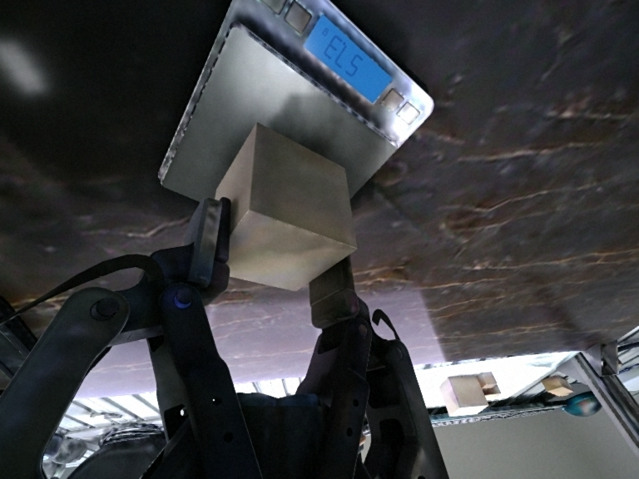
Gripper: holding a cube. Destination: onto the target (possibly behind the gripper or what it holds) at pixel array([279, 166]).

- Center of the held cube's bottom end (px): (279, 178)
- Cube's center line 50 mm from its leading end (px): (277, 260)
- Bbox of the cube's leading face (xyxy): [216, 121, 345, 218]
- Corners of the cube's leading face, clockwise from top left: (256, 121), (345, 167), (294, 218), (216, 189)
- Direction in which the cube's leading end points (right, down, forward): [-0.06, -0.83, 0.55]
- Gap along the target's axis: 12 mm
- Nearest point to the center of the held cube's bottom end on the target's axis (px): (279, 178)
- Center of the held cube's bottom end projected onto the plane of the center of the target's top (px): (279, 167)

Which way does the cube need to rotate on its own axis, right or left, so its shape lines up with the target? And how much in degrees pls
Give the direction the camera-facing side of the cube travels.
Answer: Right, 2 degrees

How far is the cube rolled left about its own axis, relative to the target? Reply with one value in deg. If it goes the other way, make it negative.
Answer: 2

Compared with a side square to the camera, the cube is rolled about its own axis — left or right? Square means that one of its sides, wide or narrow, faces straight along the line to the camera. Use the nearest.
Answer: Right

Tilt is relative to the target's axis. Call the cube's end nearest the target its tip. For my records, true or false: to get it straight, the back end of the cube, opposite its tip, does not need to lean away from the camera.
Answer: True

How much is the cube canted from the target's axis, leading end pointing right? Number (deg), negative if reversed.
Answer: 1
